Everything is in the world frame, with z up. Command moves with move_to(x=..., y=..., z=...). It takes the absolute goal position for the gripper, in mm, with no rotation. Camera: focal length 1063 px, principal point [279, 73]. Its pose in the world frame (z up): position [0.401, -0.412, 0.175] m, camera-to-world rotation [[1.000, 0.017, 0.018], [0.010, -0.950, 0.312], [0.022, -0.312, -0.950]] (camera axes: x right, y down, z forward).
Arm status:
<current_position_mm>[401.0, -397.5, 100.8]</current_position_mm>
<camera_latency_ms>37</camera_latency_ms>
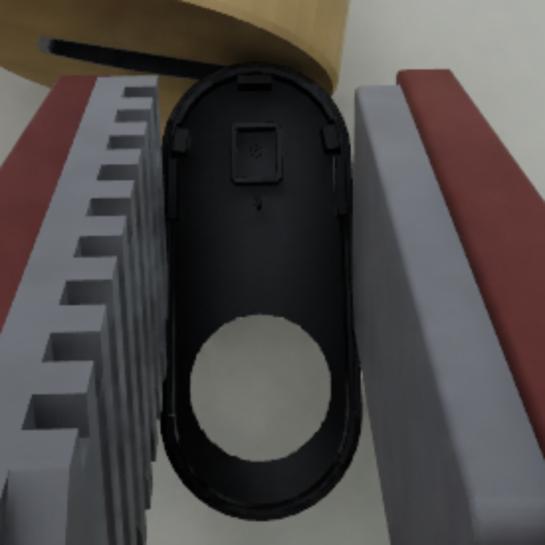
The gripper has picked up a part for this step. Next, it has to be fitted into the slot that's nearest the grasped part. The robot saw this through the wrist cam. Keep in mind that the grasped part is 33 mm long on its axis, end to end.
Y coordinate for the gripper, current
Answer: -397.5
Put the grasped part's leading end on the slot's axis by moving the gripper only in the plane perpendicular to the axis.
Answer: move_to(x=391.8, y=-396.1, z=95.4)
